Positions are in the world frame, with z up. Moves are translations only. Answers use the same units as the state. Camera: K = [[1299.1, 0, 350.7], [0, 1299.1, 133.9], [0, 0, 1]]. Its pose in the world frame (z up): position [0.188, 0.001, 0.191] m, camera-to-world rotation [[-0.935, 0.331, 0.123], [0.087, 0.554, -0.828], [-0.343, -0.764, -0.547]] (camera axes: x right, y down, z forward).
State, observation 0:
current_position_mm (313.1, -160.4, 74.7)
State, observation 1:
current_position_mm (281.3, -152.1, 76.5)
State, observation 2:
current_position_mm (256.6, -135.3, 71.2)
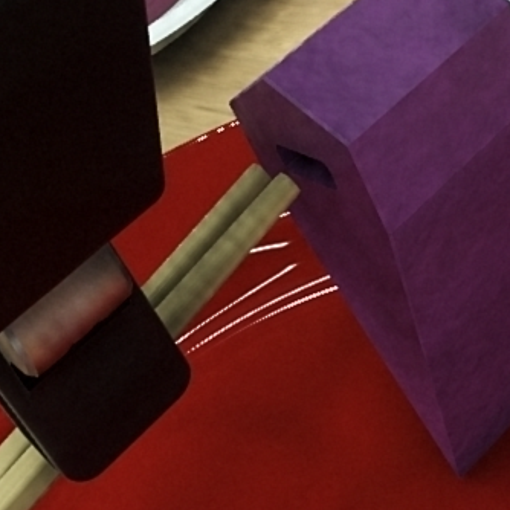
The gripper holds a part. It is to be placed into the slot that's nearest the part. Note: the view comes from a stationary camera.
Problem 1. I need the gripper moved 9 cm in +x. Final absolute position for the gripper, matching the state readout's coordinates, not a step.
(346.6, -135.3, 71.2)
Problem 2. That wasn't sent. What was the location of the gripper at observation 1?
(281.3, -152.1, 76.5)
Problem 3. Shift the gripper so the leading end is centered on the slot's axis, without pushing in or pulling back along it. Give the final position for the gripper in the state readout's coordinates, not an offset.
(255.3, -133.6, 70.7)
